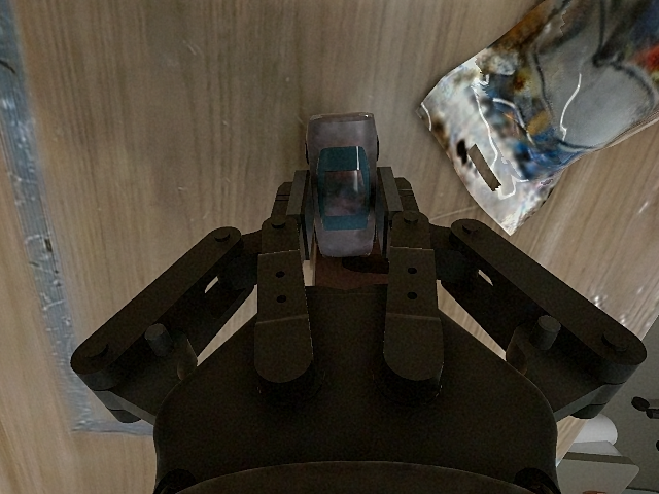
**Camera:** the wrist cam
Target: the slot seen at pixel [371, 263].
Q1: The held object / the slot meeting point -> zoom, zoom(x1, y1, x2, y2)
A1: zoom(210, 40, 500, 330)
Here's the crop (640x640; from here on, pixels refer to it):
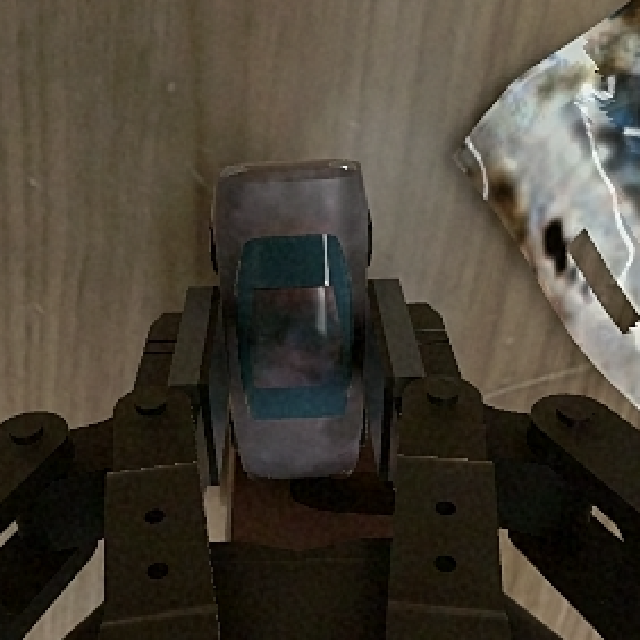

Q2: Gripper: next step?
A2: Tilt the held object's back end 9.1 deg right, pivoting on its leading end. Shift the held object 13.6 mm right. Then slide it straight in.

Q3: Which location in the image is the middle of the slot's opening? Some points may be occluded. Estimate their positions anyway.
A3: [356, 491]

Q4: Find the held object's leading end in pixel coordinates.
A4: [300, 475]

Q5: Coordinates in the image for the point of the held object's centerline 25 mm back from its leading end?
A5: [296, 386]

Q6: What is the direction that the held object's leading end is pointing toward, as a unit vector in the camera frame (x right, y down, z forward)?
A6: [0.06, 0.76, 0.64]

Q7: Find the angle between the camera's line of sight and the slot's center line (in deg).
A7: 47.2

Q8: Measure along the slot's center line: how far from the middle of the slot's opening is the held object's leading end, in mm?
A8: 1.7 mm

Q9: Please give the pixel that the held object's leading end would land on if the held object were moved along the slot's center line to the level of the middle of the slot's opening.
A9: [299, 480]
